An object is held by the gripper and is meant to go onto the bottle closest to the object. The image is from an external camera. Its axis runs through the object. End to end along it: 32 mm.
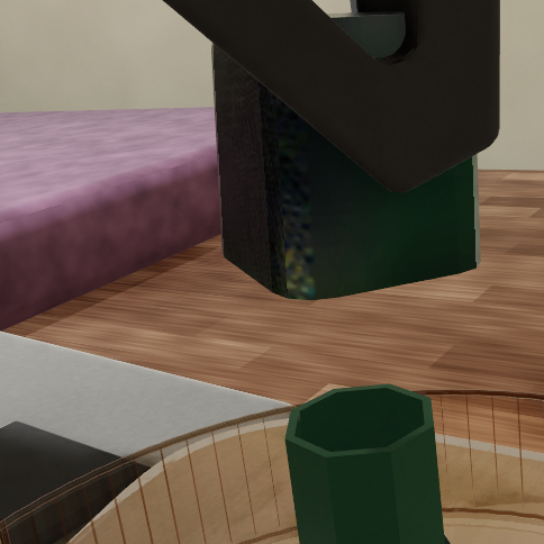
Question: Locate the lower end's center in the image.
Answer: (346, 256)
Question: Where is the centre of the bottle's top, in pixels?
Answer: (360, 417)
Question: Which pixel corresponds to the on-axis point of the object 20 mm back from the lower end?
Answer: (340, 109)
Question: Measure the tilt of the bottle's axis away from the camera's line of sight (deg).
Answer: 63.1
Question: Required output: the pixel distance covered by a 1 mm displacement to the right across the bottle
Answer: 6.5
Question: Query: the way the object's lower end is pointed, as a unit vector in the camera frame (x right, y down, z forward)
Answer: [0.03, 0.97, 0.25]
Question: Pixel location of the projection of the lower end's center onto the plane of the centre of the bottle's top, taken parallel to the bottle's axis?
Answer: (368, 442)
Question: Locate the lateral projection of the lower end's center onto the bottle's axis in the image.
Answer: (339, 241)
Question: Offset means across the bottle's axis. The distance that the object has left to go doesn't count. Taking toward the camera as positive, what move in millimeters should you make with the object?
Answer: -8.0 mm
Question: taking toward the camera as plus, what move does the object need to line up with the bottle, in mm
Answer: -8.0 mm
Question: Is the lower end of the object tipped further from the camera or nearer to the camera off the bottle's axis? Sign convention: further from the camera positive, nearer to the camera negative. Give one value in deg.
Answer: -0.6
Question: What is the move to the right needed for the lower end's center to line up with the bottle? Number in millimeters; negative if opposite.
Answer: -0.8
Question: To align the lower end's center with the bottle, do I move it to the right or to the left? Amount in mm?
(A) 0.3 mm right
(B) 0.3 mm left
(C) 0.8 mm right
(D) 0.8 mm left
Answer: D
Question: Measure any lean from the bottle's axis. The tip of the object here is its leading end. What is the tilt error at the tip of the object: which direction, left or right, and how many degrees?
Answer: Left, 4.0°
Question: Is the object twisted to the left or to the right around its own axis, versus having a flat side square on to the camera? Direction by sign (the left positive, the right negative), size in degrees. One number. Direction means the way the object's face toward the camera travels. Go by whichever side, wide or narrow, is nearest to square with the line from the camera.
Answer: -25.3
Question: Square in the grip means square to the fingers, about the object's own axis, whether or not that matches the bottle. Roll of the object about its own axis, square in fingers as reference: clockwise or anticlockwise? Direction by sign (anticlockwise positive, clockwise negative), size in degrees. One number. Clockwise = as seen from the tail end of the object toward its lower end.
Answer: 16.2
